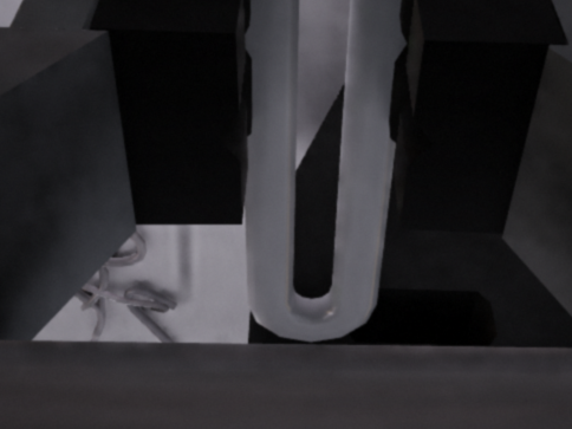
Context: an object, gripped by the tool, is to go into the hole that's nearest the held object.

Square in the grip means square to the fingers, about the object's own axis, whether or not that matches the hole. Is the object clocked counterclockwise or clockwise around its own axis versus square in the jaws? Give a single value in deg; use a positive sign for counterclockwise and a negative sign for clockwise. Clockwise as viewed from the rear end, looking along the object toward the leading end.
1

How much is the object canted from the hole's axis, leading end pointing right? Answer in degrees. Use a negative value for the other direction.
1

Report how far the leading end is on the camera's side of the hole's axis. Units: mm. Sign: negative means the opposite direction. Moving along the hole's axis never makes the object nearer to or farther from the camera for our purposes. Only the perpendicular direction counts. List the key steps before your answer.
Leading end at (310,334), hole at (418,315)
Gap along the axis ≈ 7.0 mm
Pushed straight in, it lands at (307,373)
Its miss has a component of 73.5 px towards the camera
Scale that way ≈ 6.19 px/mm
Offset = 73.5 / 6.19 = 11.9 mm
So: 11.9
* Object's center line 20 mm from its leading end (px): (316,210)
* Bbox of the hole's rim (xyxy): [342, 287, 496, 345]
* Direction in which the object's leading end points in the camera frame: [-0.05, 0.76, 0.65]
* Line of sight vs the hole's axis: 43 deg
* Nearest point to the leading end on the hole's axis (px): (426,277)
